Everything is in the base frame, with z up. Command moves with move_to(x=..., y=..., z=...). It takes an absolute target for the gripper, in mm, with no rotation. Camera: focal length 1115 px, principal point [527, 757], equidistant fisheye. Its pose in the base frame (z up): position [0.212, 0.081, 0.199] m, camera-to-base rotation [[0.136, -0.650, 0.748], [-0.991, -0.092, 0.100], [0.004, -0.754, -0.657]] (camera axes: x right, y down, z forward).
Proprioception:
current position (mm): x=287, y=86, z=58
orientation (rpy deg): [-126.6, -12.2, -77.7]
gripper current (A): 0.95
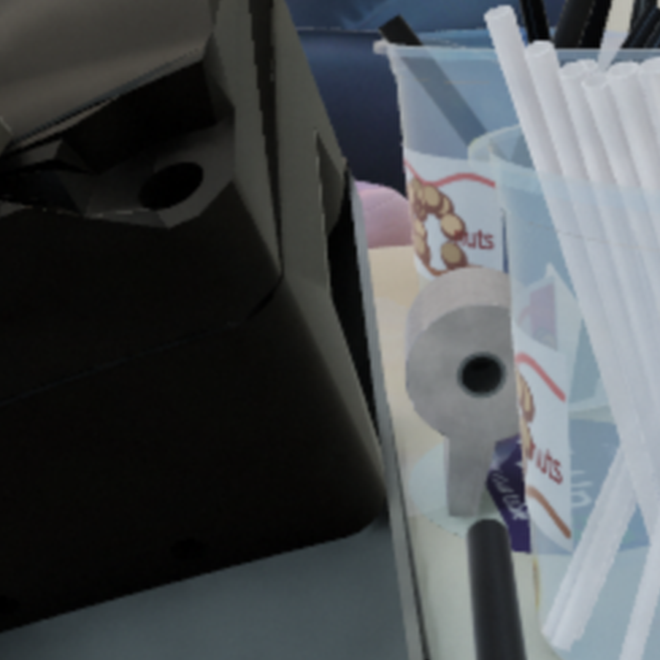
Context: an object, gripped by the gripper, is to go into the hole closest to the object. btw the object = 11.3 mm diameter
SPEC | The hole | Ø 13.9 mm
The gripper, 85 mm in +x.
move_to(x=372, y=86, z=58)
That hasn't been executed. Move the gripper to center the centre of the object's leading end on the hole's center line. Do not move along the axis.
move_to(x=288, y=80, z=59)
